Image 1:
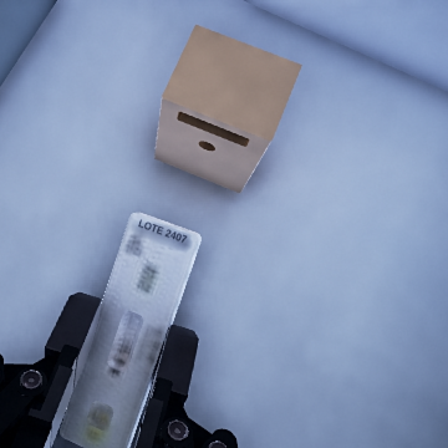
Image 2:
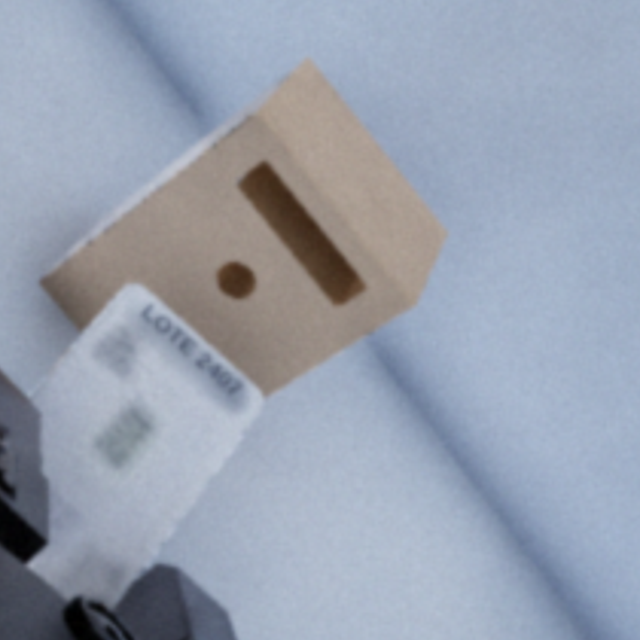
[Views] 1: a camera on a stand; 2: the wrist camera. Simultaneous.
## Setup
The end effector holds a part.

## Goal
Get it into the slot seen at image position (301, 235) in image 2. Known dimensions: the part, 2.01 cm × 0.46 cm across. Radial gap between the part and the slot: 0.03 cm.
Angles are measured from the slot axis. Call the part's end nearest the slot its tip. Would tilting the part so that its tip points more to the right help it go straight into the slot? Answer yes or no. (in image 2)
no

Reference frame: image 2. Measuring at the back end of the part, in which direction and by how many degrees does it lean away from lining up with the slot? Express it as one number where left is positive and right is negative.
+13°

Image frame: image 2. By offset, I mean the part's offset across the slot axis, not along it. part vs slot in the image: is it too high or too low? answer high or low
low

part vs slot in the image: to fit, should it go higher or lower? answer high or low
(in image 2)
high

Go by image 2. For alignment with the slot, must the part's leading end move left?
No

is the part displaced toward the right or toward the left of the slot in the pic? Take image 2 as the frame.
toward the left

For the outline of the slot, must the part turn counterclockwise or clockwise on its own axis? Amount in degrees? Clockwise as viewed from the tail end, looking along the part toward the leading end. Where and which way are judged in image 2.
10° clockwise

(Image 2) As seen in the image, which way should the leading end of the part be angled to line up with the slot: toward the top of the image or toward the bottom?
bottom

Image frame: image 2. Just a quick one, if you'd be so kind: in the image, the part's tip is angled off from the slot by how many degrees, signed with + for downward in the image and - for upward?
-18°

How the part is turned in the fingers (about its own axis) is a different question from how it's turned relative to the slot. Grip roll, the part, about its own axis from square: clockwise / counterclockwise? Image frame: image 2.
Counterclockwise

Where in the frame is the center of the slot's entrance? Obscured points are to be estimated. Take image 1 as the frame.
(212, 129)

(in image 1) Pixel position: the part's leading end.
(167, 222)

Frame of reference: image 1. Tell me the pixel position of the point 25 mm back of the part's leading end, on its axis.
(138, 308)

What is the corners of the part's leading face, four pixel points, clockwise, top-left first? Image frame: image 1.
(131, 210), (136, 210), (203, 234), (200, 235)

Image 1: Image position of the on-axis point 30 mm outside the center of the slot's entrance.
(170, 225)

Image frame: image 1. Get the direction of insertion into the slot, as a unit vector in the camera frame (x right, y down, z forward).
[0.40, -0.88, 0.26]

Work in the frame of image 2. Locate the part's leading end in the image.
(194, 344)

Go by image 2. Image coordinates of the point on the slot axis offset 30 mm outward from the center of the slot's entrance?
(230, 339)

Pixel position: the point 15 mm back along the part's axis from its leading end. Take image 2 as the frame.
(120, 436)

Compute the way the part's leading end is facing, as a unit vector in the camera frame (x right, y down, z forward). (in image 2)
[0.55, -0.64, 0.55]

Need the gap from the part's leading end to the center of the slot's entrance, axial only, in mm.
28

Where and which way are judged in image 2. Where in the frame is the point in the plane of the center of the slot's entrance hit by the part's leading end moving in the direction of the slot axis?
(264, 247)

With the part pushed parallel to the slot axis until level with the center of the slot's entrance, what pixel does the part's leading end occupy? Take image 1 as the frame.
(205, 135)

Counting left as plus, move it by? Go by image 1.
-1 mm
